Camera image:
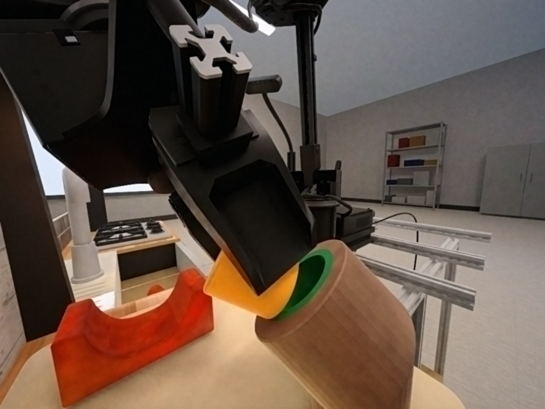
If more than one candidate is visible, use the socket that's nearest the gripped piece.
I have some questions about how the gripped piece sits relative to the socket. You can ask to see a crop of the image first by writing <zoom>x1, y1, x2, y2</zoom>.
<zoom>110, 170, 330, 390</zoom>
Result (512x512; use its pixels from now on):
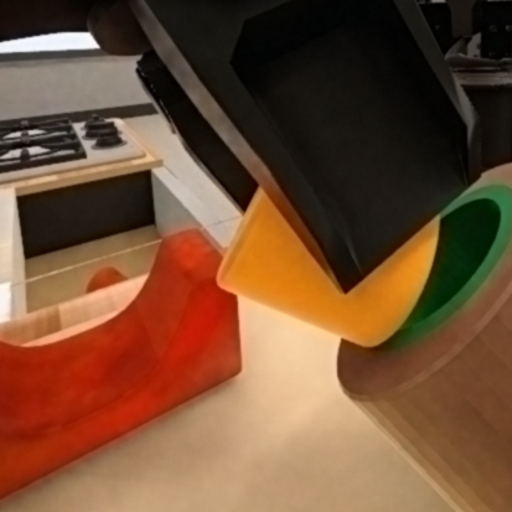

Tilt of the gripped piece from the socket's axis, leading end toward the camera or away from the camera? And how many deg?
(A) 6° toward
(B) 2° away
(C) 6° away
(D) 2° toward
C

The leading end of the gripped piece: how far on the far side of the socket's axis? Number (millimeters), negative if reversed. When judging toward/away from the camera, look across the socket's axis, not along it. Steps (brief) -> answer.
Leading end at (397, 261), socket at (436, 259)
Gap along the axis ≈ 4.8 mm
Pushed straight in, it lands at (417, 282)
Its miss has a component of 1.9 px toward the camera
Scale that way ≈ 2.29 px/mm
Offset = 1.9 / 2.29 = 0.8 mm
Answer: -0.8

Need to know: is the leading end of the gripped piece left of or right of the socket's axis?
Left

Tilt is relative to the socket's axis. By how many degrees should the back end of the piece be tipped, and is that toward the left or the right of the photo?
20°, toward the right.

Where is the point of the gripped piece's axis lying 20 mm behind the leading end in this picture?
(285, 211)

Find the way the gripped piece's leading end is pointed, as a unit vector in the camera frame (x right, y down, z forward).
[0.87, 0.46, 0.16]

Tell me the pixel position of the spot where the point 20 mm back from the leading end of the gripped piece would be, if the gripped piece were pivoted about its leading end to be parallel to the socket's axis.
(312, 172)

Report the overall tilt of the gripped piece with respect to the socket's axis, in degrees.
21°
